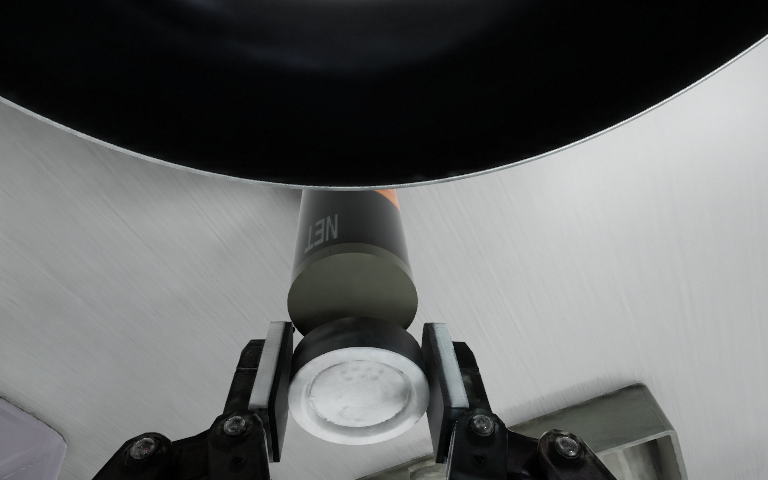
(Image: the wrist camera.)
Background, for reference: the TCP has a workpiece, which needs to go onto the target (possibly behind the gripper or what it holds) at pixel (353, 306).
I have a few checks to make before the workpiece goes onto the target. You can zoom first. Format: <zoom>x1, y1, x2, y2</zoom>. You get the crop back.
<zoom>240, 200, 510, 470</zoom>
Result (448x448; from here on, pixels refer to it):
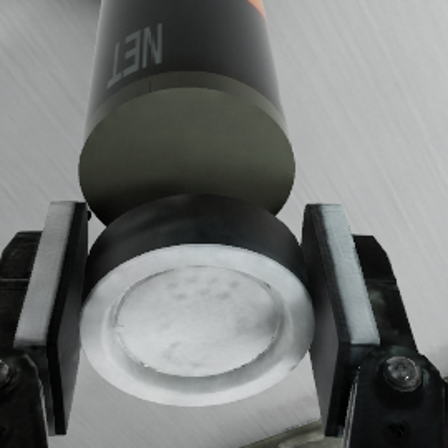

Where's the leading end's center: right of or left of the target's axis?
Right

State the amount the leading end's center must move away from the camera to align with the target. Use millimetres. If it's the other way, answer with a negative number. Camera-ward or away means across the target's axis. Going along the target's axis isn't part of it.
-14.0

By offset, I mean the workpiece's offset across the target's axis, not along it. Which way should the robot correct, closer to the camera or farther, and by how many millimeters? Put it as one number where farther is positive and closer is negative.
-14.0 mm

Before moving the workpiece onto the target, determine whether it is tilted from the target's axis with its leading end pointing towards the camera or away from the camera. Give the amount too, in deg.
1° away

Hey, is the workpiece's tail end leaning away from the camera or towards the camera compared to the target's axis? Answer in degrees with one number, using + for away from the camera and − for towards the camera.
-1

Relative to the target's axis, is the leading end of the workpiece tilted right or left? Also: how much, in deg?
0°

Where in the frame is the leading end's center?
(196, 277)

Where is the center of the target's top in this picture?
(187, 176)

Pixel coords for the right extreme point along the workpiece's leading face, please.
(305, 273)

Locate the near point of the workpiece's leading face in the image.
(194, 193)

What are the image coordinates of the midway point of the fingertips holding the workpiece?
(196, 231)

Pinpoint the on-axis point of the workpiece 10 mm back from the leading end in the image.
(197, 320)

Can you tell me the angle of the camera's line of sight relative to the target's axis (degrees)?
41

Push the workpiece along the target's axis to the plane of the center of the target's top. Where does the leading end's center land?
(195, 230)

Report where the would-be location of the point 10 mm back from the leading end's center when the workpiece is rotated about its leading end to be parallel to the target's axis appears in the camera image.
(197, 321)
